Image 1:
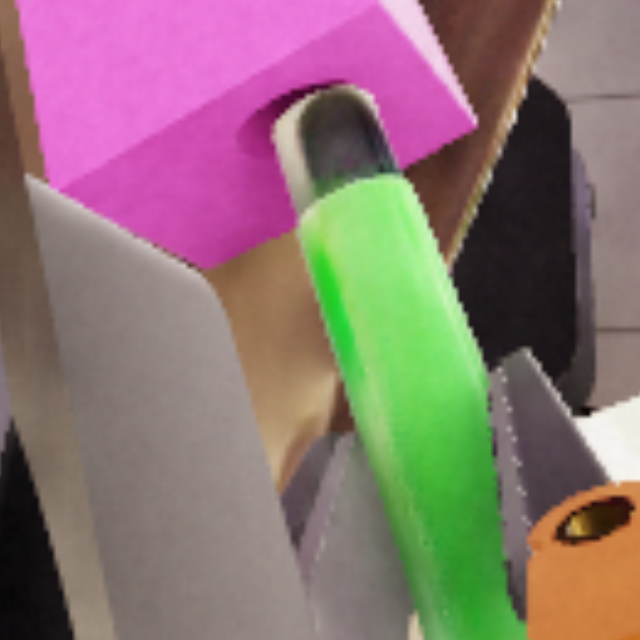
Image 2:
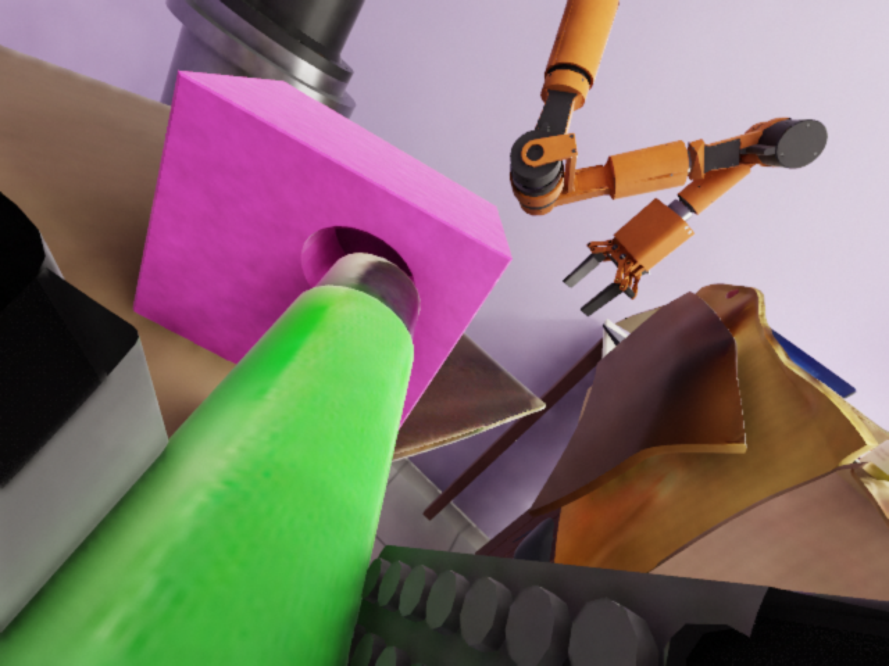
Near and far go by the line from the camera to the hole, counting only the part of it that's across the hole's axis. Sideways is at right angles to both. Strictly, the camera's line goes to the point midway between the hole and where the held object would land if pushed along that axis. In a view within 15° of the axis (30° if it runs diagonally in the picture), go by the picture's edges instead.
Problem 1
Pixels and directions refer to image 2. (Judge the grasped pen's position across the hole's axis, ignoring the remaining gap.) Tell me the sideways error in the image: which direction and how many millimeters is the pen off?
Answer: Right, 4 mm
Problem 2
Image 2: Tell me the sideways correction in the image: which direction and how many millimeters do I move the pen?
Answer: Left, 4 mm
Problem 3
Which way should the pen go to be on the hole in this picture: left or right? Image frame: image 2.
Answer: left
